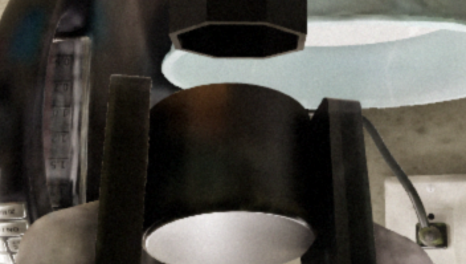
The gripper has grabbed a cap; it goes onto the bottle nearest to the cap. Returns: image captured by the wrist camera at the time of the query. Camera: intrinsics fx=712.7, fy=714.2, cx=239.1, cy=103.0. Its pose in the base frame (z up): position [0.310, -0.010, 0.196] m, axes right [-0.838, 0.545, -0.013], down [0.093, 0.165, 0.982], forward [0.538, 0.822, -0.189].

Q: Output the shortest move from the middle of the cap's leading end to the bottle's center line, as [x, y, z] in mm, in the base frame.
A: [-4.8, -3.6, 0.0]

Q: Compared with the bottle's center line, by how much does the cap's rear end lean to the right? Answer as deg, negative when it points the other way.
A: 2

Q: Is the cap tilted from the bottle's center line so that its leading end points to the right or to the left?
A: Left

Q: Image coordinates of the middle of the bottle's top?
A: (238, 42)

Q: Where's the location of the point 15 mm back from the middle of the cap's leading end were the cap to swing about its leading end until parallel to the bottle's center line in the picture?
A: (225, 202)

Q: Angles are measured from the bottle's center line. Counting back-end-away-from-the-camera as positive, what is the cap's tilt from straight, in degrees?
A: -20 degrees

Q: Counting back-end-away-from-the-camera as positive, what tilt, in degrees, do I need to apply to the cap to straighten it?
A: 20 degrees

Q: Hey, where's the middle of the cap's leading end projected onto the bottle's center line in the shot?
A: (237, 122)

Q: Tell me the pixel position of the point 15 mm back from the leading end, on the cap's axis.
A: (228, 195)

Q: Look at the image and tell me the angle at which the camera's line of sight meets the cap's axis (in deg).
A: 61

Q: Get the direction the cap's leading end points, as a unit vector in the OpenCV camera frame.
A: [-0.02, -0.85, 0.52]

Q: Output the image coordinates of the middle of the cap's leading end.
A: (227, 127)

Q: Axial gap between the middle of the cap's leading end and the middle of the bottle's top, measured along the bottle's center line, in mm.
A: 16 mm

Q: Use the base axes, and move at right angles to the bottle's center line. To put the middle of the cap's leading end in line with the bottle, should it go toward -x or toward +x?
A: -x

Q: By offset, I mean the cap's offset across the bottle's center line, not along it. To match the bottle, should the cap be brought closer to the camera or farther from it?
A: Closer

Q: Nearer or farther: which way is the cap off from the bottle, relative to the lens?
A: Farther

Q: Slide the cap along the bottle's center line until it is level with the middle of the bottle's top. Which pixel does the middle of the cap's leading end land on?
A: (228, 49)
